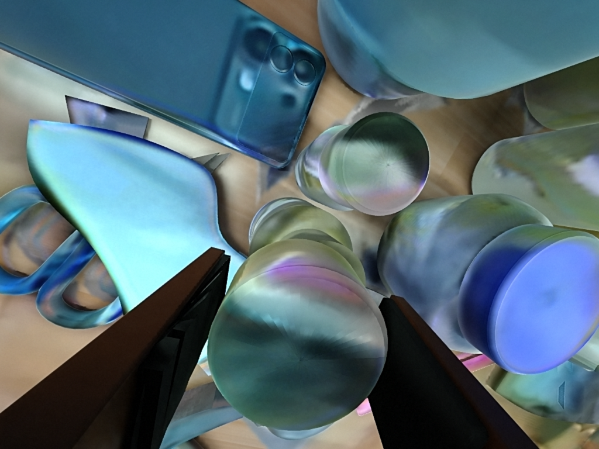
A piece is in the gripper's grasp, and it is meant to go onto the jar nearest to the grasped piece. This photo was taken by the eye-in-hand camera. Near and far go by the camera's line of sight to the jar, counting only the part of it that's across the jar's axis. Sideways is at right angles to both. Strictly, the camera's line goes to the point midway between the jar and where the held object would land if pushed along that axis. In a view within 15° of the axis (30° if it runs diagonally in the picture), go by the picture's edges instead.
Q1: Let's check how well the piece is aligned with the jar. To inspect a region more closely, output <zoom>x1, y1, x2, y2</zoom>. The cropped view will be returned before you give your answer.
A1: <zoom>200, 170, 460, 430</zoom>
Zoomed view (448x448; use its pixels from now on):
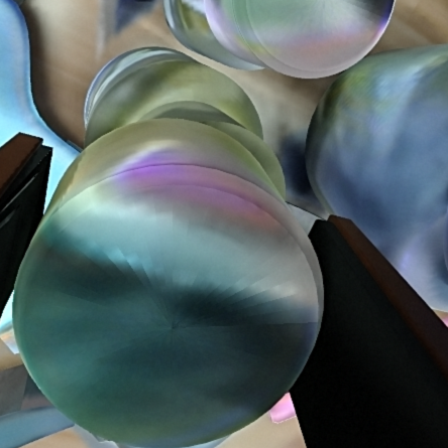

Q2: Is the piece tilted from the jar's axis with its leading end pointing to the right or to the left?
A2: Right

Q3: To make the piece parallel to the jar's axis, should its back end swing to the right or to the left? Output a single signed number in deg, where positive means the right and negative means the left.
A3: 7.9

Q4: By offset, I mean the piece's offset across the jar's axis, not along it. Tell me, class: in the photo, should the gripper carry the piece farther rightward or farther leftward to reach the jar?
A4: It should carry it farther rightward.

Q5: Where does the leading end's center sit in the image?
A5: (164, 234)

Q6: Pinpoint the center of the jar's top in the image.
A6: (208, 202)

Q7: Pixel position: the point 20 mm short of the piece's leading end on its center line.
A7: (169, 312)

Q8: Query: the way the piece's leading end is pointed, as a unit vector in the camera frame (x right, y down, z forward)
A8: [-0.05, -0.21, 0.98]

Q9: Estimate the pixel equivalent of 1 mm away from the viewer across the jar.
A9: 3.9

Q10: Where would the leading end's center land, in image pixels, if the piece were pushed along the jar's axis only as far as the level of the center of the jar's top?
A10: (159, 216)

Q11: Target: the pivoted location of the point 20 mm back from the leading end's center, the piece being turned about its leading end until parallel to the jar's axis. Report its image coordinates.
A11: (188, 309)
